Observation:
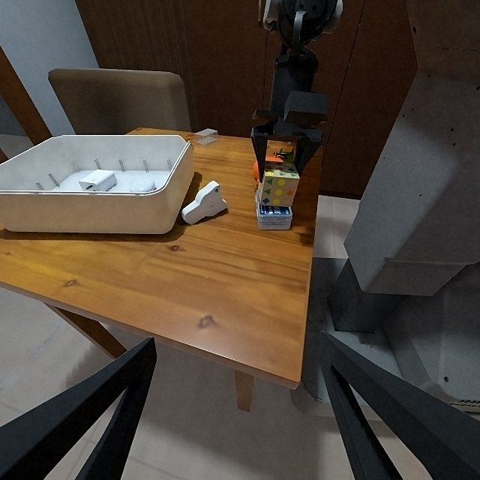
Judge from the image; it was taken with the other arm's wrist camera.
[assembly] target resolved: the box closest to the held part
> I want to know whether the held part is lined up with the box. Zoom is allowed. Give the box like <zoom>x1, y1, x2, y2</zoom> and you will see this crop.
<zoom>230, 160, 330, 260</zoom>
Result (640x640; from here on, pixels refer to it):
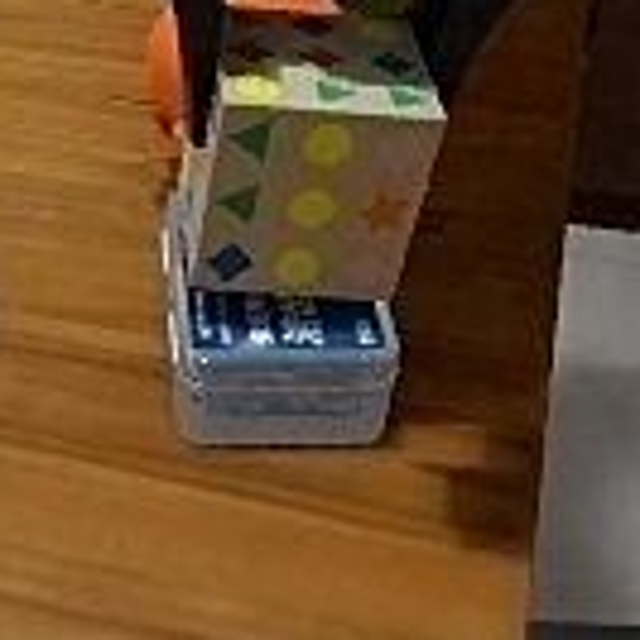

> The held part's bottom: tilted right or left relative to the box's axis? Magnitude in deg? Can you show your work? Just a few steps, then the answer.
Bottom at [280, 239]
50 mm back along its center line: [317, 76]
If it were straight, that would be at [299, 74]
The difference has a component of 18.6 px right
At about 3.92 px/mm, that's 18.6 / 3.92 = 4.7 mm
Its upper end leans asin(4.7 / 50) = 5° that way, so its bottom points left
Answer: left, 5°

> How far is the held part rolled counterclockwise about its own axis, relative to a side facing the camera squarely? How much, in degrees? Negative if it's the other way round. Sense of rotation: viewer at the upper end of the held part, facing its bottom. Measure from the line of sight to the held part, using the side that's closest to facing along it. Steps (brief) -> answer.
Across its bottom, its midline runs from [183, 232] to [375, 246]
Square to the camera, that would run from [185, 220] to [376, 258]
So it's rolled about 13° counterclockwise
Answer: 13

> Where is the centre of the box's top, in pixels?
[275, 265]

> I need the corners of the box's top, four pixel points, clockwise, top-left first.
[165, 185], [353, 184], [405, 358], [183, 360]

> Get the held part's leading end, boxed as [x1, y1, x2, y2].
[178, 181, 391, 303]

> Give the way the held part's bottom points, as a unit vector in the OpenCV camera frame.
[-0.08, 0.71, 0.70]

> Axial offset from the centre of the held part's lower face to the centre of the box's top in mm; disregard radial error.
8.4 mm

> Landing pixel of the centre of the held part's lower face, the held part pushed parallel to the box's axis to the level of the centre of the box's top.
[277, 264]
